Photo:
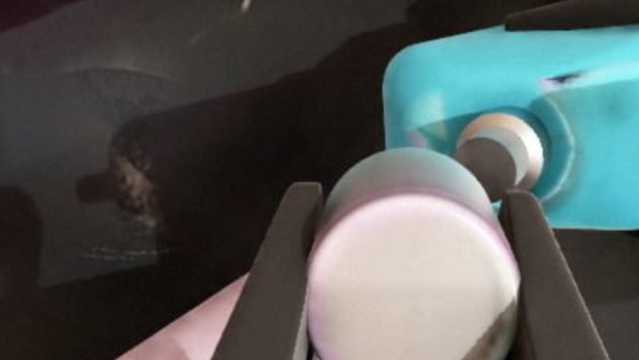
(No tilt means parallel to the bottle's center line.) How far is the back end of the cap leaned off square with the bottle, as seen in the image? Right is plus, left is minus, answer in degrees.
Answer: 18.2°
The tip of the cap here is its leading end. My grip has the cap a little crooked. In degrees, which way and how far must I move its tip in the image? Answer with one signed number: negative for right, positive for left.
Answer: -18.2°
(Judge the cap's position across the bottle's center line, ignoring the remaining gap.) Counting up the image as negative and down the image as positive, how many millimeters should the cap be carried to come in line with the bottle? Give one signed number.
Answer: -2.8 mm
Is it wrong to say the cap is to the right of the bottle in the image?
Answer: Yes
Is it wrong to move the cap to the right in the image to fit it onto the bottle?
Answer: No
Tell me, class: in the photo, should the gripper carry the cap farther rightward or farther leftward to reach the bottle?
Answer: It should carry it farther rightward.
